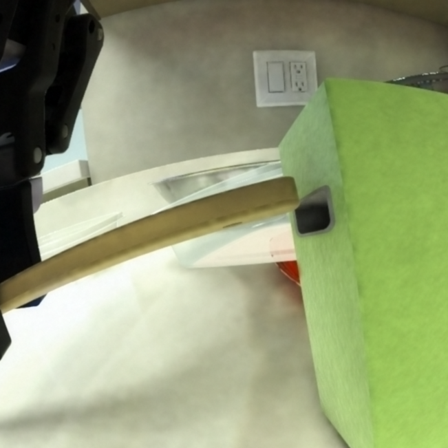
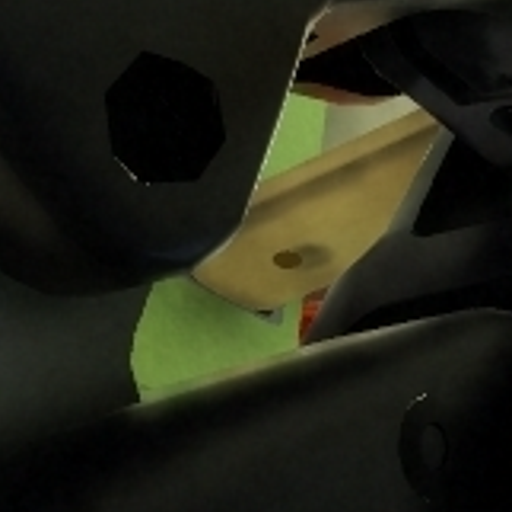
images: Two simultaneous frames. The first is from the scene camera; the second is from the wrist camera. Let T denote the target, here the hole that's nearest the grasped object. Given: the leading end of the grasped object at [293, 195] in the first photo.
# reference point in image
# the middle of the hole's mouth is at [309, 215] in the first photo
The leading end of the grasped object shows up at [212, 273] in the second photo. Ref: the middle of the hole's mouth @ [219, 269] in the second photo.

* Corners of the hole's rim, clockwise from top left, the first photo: [294, 206], [325, 188], [331, 227], [298, 235]
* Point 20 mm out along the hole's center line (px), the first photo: [227, 228]
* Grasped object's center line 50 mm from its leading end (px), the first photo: [90, 257]
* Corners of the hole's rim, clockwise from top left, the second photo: [165, 215], [277, 279], [271, 320], [154, 258]
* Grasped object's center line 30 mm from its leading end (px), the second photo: [359, 206]
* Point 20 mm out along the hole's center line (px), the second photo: [301, 227]
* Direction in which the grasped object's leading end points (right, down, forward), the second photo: [-0.84, 0.40, 0.36]
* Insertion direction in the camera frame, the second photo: [-0.78, 0.41, 0.47]
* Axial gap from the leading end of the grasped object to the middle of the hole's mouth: 4.4 mm
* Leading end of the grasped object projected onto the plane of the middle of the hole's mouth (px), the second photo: [195, 282]
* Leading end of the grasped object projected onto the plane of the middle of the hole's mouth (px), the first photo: [312, 193]
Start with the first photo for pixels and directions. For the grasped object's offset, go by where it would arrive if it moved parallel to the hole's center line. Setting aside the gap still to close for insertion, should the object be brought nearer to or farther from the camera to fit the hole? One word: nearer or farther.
farther
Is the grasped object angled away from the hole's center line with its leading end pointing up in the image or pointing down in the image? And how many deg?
Up, 4°
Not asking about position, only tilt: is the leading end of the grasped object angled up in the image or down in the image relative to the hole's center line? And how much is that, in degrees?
Up, 4°
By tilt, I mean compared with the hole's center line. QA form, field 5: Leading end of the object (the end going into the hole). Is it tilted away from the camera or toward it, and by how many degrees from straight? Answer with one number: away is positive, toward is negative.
-6°
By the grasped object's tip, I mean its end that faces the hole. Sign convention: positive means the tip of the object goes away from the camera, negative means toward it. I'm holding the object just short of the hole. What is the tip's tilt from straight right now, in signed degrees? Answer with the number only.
-6
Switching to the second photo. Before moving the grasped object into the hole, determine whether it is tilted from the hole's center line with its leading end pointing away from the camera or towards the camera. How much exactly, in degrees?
Towards, 7°
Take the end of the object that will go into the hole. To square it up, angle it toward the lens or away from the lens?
Away from the lens
